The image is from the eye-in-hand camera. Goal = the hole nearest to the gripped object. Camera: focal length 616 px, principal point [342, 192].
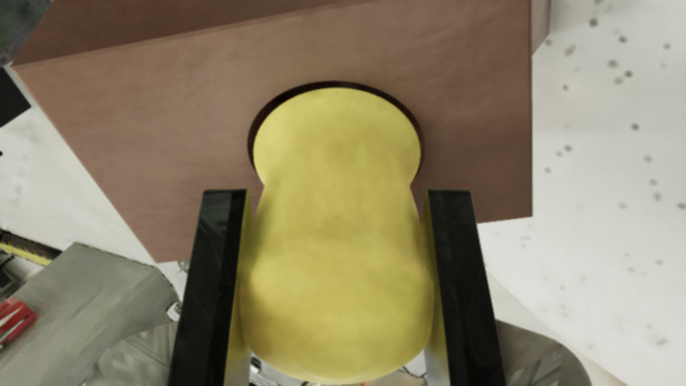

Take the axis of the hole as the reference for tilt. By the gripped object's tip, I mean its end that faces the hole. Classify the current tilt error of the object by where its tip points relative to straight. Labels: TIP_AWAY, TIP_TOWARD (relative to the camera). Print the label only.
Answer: TIP_AWAY

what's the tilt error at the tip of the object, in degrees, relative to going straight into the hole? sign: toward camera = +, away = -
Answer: -5°

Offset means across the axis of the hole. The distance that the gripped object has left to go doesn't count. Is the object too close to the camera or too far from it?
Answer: Too close

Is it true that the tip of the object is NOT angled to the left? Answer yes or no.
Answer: no

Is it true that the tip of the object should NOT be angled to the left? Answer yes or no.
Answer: yes
